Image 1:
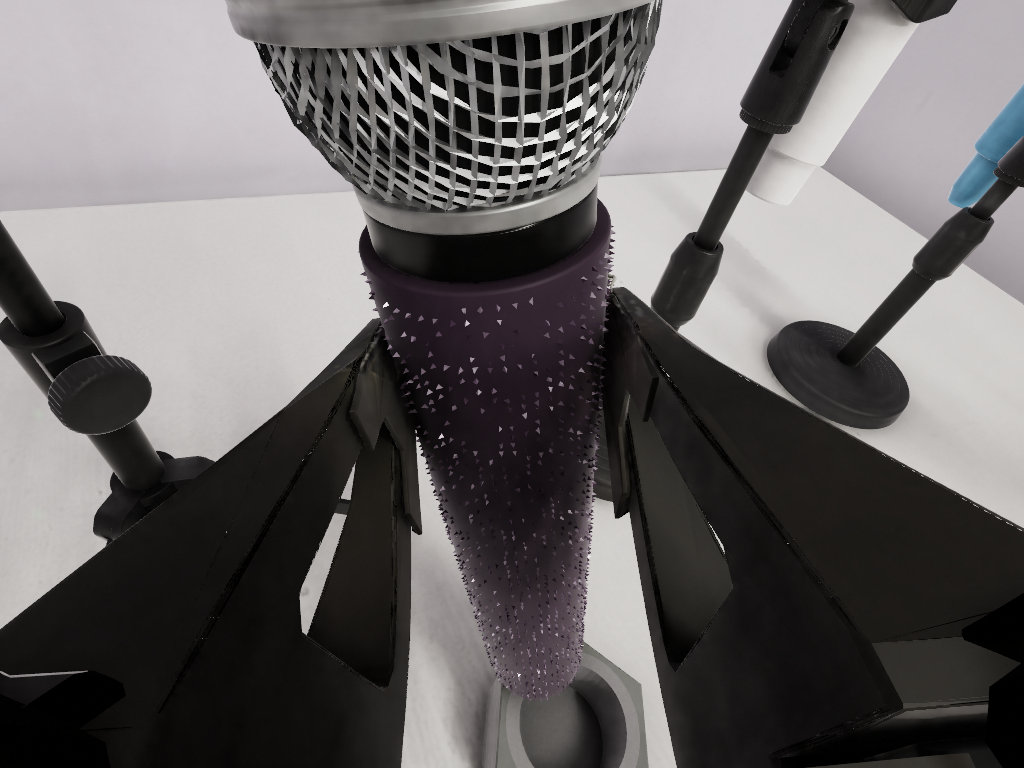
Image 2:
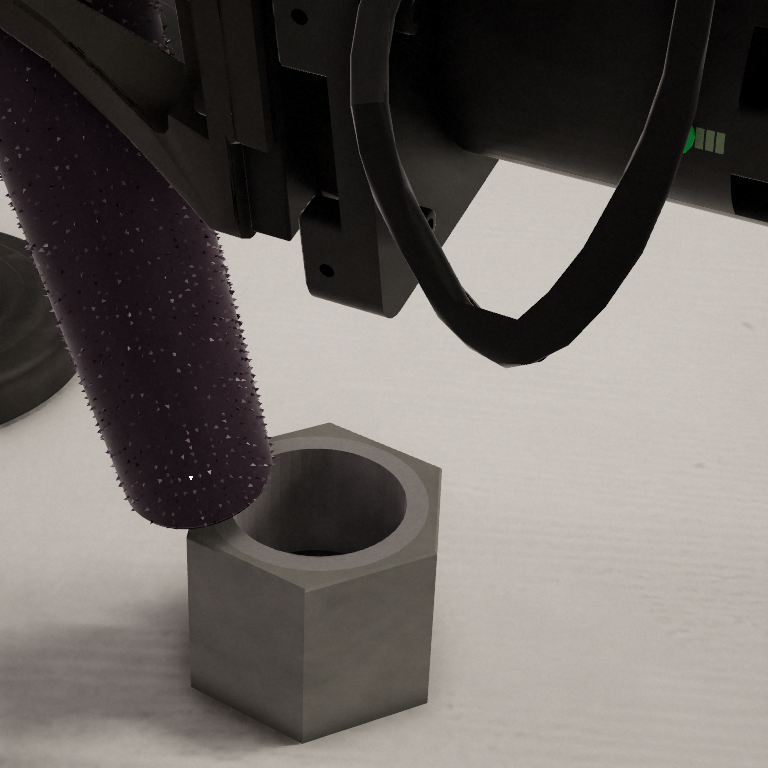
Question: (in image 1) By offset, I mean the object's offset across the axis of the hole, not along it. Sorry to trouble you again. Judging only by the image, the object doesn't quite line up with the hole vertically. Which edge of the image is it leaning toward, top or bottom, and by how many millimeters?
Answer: Top, 22.8 mm
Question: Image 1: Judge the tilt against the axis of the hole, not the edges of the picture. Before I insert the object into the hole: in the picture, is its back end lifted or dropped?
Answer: Lifted
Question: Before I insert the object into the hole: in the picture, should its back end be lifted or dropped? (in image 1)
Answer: Dropped
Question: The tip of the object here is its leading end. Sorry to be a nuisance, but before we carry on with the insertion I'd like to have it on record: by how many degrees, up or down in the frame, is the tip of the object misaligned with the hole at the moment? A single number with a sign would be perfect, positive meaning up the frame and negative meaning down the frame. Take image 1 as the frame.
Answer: -5°
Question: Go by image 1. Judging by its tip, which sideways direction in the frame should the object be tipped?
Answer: Left
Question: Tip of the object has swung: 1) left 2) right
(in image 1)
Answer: 2
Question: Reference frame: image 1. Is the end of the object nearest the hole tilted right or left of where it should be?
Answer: right
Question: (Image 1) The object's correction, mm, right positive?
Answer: 15.6 mm
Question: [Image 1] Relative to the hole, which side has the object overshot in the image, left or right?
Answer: Left
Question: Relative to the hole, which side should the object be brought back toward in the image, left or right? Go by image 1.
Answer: Right
